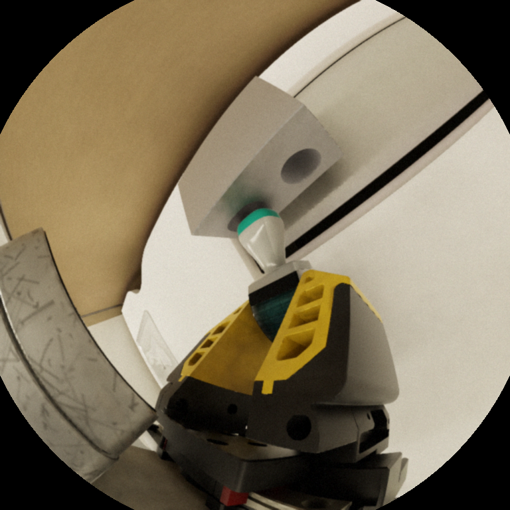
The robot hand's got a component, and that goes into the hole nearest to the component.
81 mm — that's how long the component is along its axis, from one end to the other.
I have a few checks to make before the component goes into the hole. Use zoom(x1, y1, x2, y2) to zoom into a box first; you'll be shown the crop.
zoom(170, 150, 350, 330)
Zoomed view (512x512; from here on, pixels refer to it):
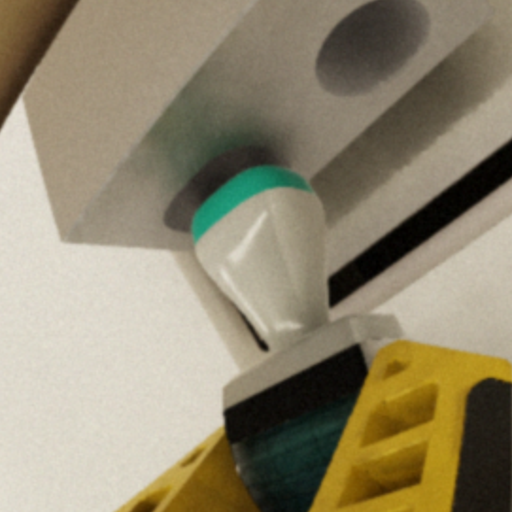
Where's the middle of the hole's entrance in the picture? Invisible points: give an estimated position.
(228, 193)
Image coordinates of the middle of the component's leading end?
(243, 192)
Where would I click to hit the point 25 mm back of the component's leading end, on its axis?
(283, 292)
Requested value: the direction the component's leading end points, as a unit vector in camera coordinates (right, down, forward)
[-0.32, -0.89, 0.31]
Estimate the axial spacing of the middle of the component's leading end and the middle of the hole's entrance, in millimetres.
2.6
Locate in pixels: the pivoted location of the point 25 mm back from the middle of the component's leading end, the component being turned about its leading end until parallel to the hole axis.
(292, 286)
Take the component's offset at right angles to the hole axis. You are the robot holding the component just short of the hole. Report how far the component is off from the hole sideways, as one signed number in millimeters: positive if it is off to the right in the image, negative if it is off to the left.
+3.3 mm
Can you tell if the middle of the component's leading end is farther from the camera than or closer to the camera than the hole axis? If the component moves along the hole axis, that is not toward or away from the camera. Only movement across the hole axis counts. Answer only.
closer
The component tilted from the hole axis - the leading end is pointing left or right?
right
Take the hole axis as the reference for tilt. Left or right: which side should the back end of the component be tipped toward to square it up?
Right
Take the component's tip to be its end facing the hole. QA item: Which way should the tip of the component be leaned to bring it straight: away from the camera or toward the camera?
The tip should be leaned 2° away from the camera.
